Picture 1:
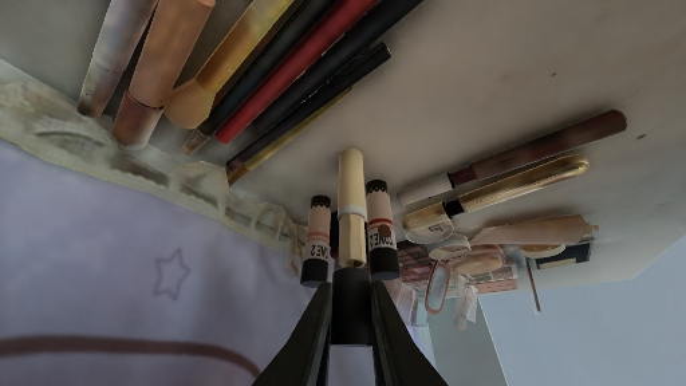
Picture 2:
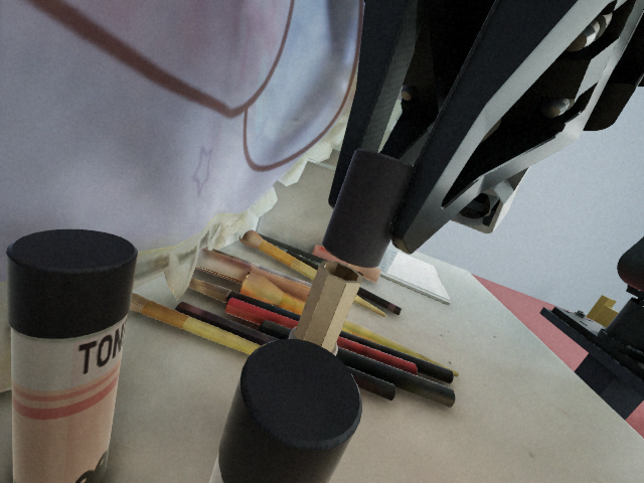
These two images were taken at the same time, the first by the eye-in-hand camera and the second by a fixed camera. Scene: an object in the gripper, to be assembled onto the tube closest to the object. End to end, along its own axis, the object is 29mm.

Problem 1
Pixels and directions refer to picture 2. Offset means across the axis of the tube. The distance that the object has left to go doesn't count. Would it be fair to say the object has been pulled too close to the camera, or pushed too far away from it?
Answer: pushed
